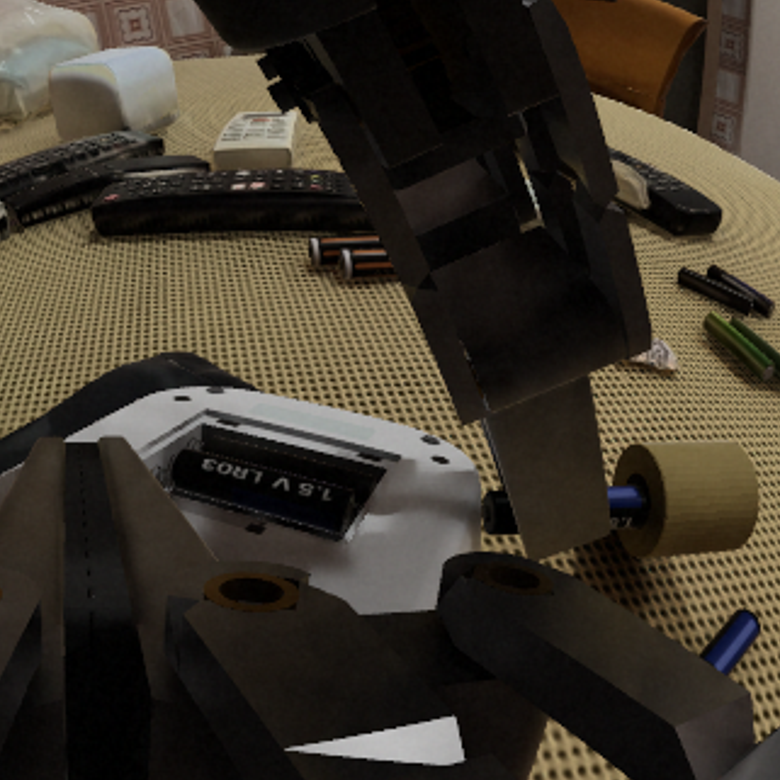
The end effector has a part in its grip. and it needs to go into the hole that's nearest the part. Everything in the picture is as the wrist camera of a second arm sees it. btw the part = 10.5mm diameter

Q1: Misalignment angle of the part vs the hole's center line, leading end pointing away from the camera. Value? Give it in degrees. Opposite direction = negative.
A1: 0.5
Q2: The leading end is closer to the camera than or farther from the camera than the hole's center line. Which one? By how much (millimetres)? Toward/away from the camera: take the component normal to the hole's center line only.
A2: 4.2 mm closer
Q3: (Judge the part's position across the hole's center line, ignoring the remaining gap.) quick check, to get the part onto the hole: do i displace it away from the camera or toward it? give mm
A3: away from the camera, 4.2 mm
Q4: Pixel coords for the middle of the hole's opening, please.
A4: [636, 500]
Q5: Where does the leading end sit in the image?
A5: [638, 506]
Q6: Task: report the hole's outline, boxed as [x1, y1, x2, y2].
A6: [624, 472, 650, 528]
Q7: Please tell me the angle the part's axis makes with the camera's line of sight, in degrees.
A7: 58.2
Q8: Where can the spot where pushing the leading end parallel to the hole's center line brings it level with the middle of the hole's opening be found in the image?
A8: [645, 506]
